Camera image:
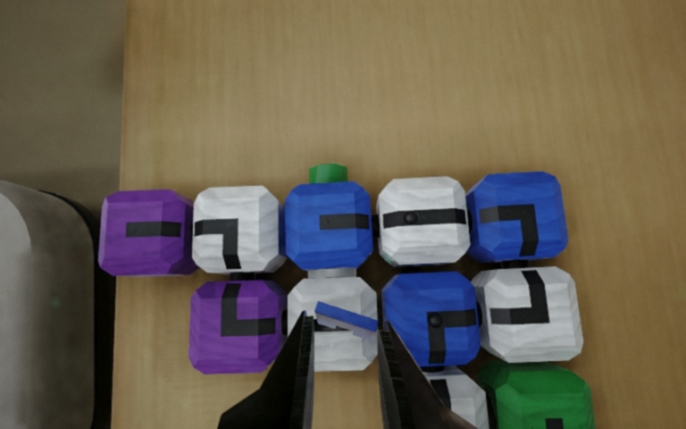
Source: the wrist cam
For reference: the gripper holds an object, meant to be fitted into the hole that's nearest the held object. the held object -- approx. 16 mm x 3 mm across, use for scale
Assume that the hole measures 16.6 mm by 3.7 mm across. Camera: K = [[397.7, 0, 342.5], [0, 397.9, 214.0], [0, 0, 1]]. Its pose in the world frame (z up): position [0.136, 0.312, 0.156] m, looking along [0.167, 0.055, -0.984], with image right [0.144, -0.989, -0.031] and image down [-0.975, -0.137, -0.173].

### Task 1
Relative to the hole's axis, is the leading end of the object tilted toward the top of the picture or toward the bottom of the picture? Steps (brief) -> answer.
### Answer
Leading end at [344, 328]
20 mm back along its center line: [346, 317]
If it were straight, that would be at [342, 336]
The difference has a component of 19.1 px toward the top of the picture
At about 4.12 px/mm, that's 19.1 / 4.12 = 4.6 mm
Its rear end leans asin(4.6 / 20) = 13° that way, so its leading end points toward the bottom of the picture
=> down
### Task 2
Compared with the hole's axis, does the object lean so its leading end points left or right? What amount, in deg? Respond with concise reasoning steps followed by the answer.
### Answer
Leading end at [344, 328]
20 mm back along its center line: [346, 317]
If it were straight, that would be at [342, 336]
The difference has a component of 3.4 px right
At about 3.98 px/mm, that's 3.4 / 3.98 = 0.9 mm
Its rear end leans asin(0.9 / 20) = 3° that way, so its leading end points left
=> left, 3°
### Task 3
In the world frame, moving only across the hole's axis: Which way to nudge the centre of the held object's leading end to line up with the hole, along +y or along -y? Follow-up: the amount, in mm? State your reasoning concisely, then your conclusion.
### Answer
Move right ≈ -4.2 mm, along [0.14, -0.99, 0.00]
Move toward the bottom of the picture ≈ -0.5 mm, along [-0.99, -0.14, 0.00]
y: -4.2 × -0.99 + -0.5 × -0.14 = 4.2 mm
=> +y, 4.2 mm
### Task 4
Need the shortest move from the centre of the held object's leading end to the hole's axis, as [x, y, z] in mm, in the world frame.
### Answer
[-0.1, 4.3, 0.0]
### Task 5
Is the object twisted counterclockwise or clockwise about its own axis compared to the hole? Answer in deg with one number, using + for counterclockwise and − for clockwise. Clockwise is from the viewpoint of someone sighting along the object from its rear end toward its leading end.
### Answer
-19
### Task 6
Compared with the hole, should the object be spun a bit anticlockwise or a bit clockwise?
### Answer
anticlockwise
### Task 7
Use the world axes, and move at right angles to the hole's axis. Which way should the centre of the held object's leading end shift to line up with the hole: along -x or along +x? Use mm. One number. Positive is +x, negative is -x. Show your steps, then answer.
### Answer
Move right ≈ -4.2 mm, along [0.14, -0.99, 0.00]
Move toward the bottom of the picture ≈ -0.5 mm, along [-0.99, -0.14, 0.00]
x: -4.2 × 0.14 + -0.5 × -0.99 = -0.1 mm
=> -0.1
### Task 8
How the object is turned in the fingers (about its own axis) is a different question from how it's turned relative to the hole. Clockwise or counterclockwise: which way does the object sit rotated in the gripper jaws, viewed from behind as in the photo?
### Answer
Clockwise
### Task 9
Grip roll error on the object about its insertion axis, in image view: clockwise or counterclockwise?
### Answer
clockwise
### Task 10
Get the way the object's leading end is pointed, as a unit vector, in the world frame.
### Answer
[-0.24, 0.01, -0.97]
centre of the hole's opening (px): [331, 325]
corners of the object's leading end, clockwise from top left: [322, 317], [370, 332], [368, 339], [319, 323]
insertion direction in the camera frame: [0.03, 0.17, 0.98]
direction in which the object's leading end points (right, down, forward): [-0.01, 0.40, 0.92]
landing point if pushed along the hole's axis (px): [345, 326]
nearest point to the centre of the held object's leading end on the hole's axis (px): [330, 326]
